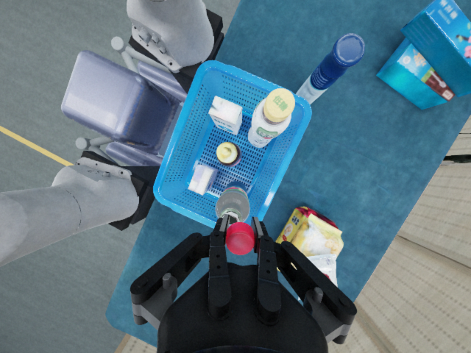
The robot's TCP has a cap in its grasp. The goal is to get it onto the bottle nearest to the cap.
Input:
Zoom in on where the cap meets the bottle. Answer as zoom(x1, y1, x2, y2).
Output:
zoom(200, 160, 300, 260)
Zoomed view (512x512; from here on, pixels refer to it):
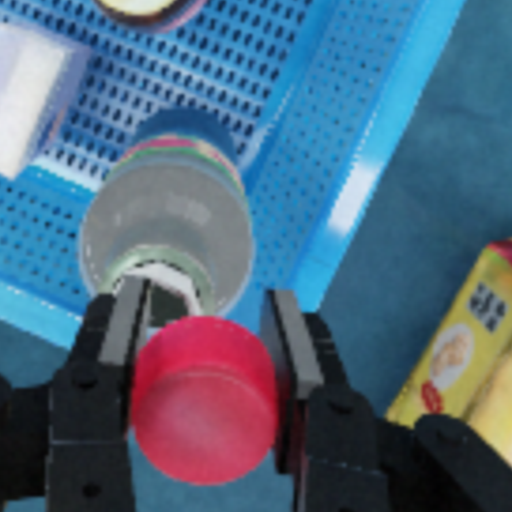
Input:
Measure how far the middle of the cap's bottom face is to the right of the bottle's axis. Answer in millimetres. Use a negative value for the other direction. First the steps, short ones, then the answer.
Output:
Leading end at (204, 377), bottle at (151, 325)
Gap along the axis ≈ 25.0 mm
Pushed straight on, it lands at (204, 328)
Its miss has a component of 53.3 px to the right
Scale that way ≈ 3.91 px/mm
Offset = 53.3 / 3.91 = 13.6 mm
Final answer: 13.6
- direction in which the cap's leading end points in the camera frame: [0.03, -0.24, 0.97]
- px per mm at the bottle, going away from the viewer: 3.8
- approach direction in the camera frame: [0.04, -0.08, 1.00]
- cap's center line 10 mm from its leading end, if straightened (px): (204, 401)
